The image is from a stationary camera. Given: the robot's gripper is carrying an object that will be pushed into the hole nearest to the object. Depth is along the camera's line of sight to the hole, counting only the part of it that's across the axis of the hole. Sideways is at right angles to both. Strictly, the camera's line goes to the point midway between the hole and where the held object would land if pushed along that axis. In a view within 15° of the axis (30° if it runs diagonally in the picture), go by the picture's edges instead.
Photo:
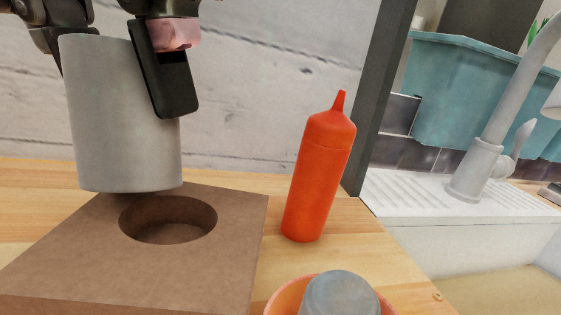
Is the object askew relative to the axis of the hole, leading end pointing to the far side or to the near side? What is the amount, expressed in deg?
near side, 19 degrees
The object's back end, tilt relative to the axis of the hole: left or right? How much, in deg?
left, 1 degree
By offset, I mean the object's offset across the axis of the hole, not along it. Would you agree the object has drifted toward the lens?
No
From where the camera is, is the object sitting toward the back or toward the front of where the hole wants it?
back
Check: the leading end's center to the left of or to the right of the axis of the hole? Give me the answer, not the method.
left
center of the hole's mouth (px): (171, 217)
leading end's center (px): (134, 185)
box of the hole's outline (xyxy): [118, 195, 217, 244]
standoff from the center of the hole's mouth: 12 mm
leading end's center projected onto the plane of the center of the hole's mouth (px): (136, 205)
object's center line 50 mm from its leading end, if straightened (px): (125, 79)
